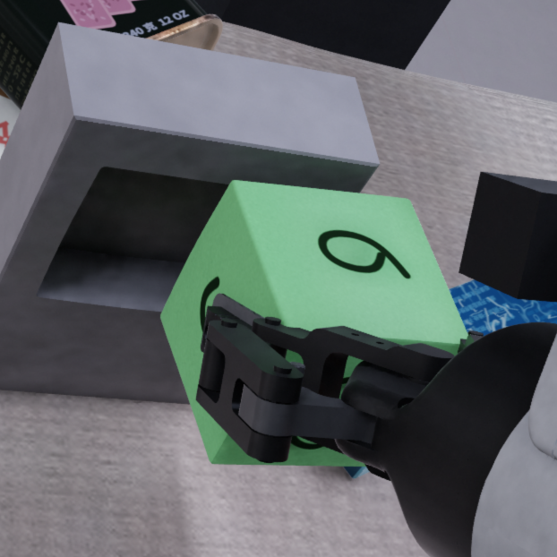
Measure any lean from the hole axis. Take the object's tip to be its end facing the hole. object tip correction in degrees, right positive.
5
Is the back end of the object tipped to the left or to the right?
right
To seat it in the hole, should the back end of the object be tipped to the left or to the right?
left
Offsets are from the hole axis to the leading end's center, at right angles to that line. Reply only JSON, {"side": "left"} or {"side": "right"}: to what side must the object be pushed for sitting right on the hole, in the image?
{"side": "left"}
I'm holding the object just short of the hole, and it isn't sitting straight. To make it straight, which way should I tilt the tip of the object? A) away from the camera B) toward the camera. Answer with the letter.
B
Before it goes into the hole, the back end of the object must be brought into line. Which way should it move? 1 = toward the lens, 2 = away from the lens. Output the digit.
2
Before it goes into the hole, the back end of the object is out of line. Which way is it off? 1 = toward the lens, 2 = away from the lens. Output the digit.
1
